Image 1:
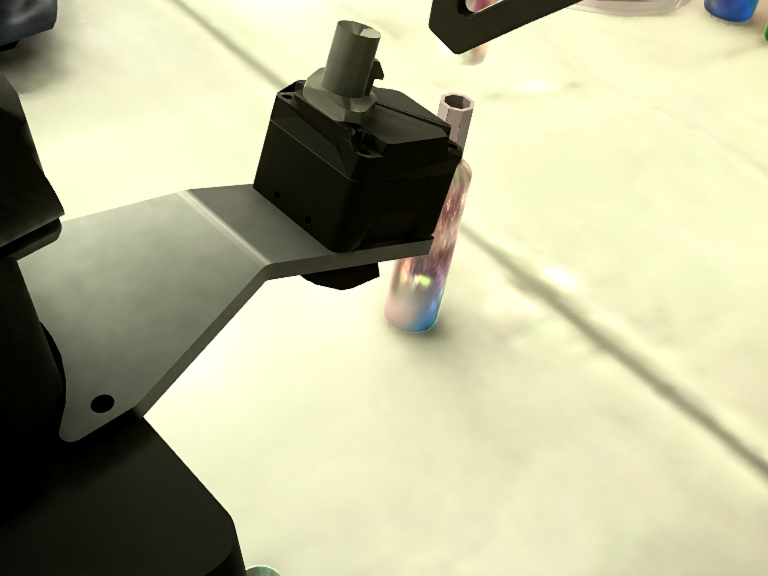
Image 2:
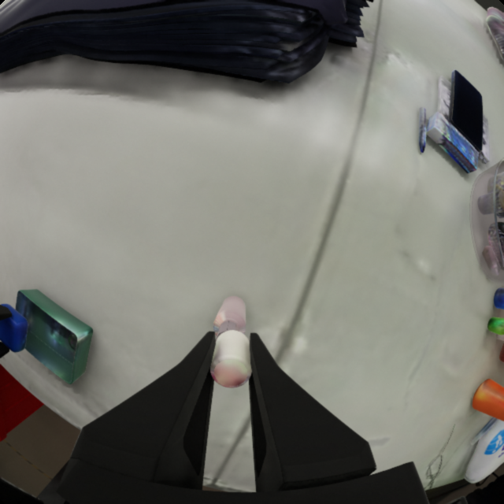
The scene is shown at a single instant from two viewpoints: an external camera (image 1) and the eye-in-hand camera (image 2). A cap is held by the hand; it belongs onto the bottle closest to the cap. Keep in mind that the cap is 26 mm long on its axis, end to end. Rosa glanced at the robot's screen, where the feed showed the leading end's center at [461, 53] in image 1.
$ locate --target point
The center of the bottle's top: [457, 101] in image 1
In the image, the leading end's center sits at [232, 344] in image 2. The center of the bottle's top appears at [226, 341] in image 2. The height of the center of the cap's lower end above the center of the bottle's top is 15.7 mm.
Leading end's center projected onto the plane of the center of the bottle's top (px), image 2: [233, 334]
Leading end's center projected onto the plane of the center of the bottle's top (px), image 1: [452, 93]
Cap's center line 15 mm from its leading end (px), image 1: [475, 15]
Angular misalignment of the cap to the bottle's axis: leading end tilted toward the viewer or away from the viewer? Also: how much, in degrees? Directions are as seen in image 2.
Toward, 7°
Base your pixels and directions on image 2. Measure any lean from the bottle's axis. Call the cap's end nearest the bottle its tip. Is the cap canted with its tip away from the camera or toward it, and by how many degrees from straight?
Tip toward the camera, 7°
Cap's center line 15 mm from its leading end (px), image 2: [231, 359]
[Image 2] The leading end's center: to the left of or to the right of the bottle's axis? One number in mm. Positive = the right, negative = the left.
3.4
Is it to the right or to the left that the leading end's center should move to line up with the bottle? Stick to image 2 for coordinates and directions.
Left
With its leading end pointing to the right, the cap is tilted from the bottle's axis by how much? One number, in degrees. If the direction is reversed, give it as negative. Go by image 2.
-2
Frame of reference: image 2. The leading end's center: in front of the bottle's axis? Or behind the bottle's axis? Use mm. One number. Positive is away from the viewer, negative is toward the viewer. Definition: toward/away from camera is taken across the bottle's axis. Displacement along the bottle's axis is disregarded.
-4.6
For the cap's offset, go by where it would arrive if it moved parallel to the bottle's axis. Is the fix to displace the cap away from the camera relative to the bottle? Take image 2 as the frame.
Yes
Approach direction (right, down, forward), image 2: [-0.03, 0.03, 1.00]
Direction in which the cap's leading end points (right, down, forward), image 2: [-0.04, -0.10, 0.99]
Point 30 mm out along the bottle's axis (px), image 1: [474, 23]
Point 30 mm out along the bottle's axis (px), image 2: [222, 363]
